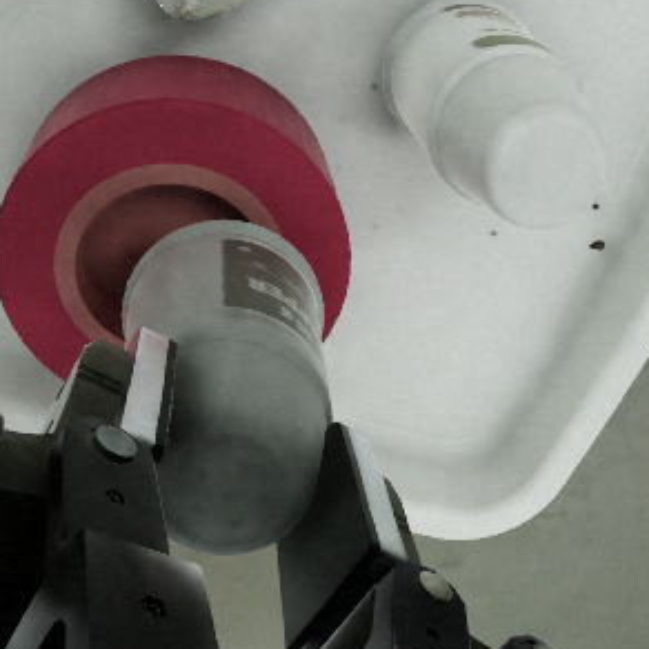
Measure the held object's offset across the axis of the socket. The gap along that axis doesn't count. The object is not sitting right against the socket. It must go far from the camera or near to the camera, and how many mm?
Near to the camera, by 1 mm.
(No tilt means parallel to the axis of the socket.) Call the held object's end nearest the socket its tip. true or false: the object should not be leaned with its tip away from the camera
true
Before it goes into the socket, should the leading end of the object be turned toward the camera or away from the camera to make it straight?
toward
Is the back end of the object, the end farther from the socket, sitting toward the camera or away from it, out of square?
Toward the camera
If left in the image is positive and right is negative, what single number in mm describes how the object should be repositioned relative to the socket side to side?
+12 mm
